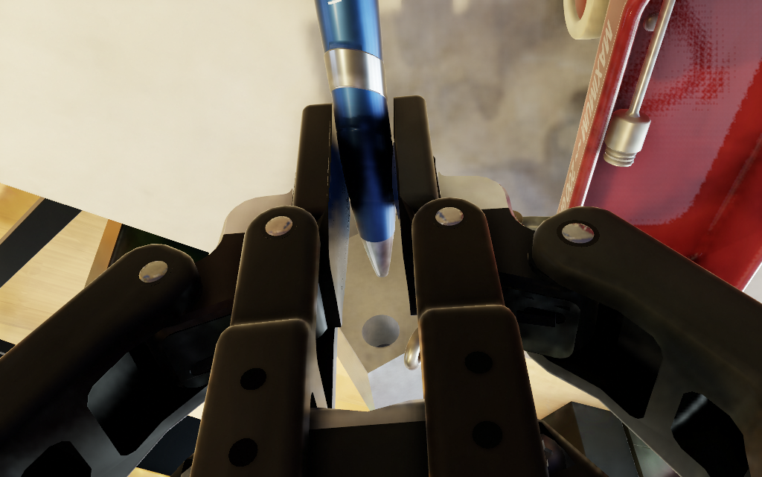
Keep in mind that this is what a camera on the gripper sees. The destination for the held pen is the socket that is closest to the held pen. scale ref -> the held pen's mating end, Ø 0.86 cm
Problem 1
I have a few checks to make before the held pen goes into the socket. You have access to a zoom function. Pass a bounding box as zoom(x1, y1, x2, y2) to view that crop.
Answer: zoom(260, 210, 470, 420)
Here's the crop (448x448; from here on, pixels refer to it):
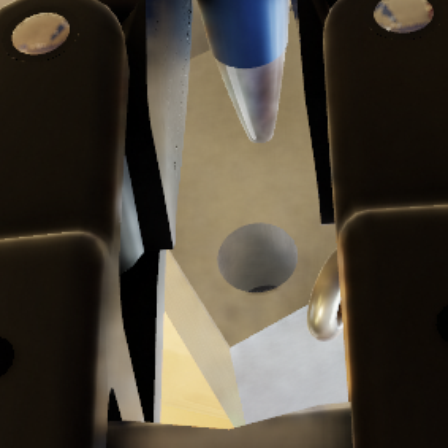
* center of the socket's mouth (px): [257, 257]
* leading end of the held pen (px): [260, 136]
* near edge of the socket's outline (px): [262, 292]
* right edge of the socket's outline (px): [297, 250]
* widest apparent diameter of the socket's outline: 81 px
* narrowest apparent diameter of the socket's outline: 69 px
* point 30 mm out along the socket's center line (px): [233, 110]
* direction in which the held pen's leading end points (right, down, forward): [0.09, 0.72, 0.69]
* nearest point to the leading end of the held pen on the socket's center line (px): [242, 163]
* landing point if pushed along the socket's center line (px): [274, 231]
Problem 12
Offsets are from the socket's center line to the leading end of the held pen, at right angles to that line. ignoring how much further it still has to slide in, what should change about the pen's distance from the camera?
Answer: make it closer
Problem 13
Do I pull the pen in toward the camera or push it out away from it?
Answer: Pull it in toward the camera, 3.5 mm.
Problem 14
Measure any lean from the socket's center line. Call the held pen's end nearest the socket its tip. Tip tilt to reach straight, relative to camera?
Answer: 6° away from the camera.
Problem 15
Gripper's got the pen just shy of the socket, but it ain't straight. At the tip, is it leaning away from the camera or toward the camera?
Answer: Toward
